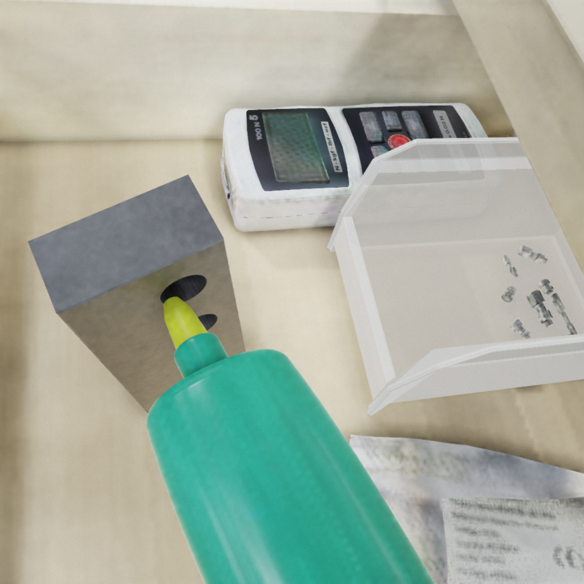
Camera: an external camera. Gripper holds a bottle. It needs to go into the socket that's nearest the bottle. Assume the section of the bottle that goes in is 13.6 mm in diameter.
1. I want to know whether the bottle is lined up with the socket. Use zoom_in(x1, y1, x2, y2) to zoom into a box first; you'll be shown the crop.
zoom_in(90, 240, 300, 450)
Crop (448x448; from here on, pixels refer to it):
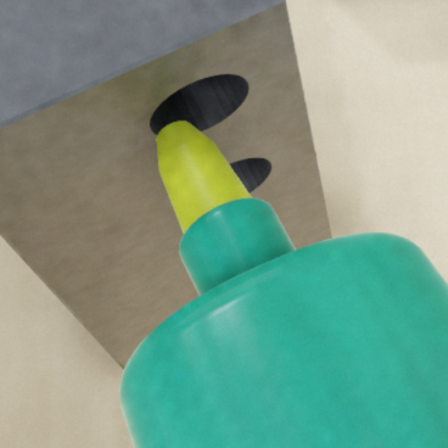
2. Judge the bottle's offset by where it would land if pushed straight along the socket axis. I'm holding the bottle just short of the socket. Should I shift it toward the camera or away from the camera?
I should shift it away from the camera.
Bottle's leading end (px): (173, 131)
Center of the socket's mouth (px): (200, 106)
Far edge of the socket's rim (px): (209, 127)
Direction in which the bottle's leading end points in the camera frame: [-0.49, -0.75, 0.44]
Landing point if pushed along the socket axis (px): (165, 115)
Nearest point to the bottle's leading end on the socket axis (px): (208, 122)
